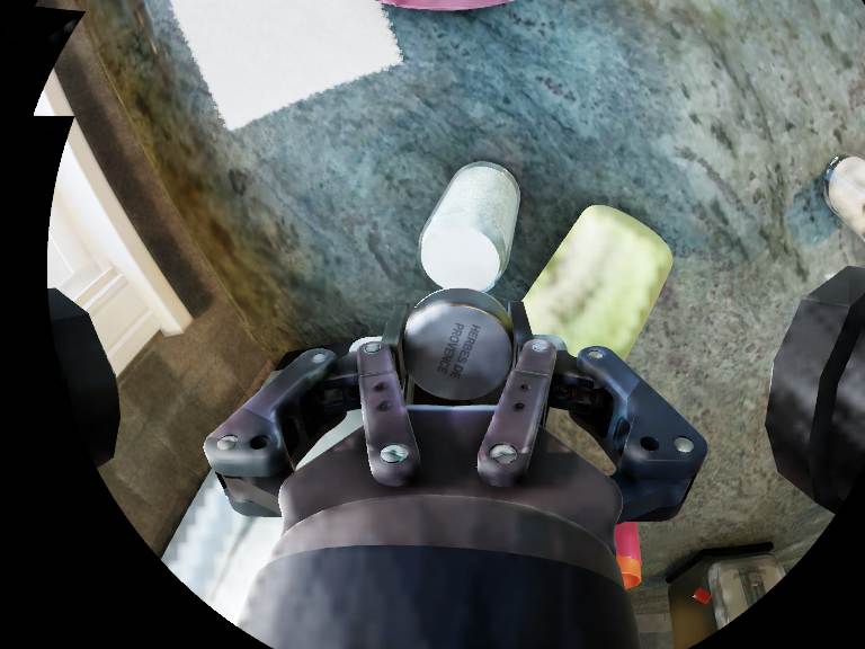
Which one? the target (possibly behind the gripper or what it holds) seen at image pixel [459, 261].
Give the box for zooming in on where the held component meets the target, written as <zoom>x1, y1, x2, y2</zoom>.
<zoom>310, 80, 600, 370</zoom>
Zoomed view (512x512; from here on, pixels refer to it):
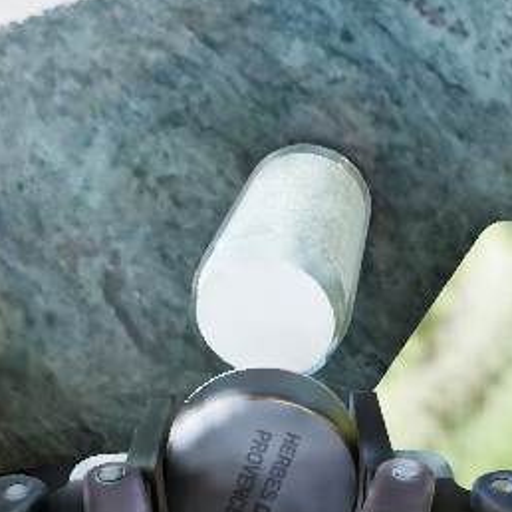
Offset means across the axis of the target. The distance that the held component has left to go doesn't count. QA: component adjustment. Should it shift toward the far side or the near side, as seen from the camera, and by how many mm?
Near side, 13 mm
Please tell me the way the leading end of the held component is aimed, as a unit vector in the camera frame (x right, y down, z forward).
[0.10, -0.46, 0.88]
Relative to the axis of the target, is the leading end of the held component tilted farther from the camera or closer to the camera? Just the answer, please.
farther
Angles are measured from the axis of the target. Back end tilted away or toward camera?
toward
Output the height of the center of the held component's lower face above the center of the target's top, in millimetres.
34 mm
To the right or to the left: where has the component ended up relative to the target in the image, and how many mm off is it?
To the right, 10 mm
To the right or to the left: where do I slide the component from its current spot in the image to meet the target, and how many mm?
To the left, 10 mm
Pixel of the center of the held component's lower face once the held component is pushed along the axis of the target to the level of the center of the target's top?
(288, 371)
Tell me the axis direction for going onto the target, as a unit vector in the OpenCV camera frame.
[0.24, -0.63, 0.74]
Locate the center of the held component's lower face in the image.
(263, 454)
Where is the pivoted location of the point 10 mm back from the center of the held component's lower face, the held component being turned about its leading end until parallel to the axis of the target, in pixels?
(255, 483)
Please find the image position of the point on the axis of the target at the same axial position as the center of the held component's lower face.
(234, 400)
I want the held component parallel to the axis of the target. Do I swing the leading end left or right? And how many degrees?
right, 5.1°
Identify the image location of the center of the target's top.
(263, 321)
